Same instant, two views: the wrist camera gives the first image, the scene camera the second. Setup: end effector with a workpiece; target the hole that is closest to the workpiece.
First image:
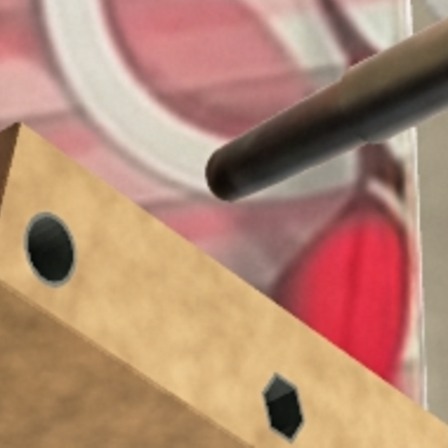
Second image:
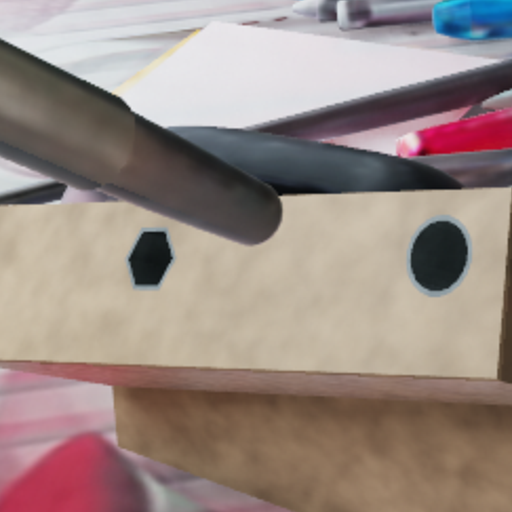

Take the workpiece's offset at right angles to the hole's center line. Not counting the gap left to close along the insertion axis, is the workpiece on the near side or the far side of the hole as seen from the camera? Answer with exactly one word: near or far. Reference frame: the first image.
far
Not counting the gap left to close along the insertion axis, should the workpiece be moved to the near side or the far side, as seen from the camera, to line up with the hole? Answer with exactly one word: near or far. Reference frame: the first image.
near
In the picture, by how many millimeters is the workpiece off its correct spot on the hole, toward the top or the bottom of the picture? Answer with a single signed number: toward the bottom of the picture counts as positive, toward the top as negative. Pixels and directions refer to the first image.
+1.9 mm
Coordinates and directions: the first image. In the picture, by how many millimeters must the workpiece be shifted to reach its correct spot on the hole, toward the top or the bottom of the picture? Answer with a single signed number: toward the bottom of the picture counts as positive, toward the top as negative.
-1.9 mm
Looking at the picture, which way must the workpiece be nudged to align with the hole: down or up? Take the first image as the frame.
Up
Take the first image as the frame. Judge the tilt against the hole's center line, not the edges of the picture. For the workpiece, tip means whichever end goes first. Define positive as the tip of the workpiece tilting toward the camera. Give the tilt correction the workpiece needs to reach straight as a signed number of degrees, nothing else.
6.6
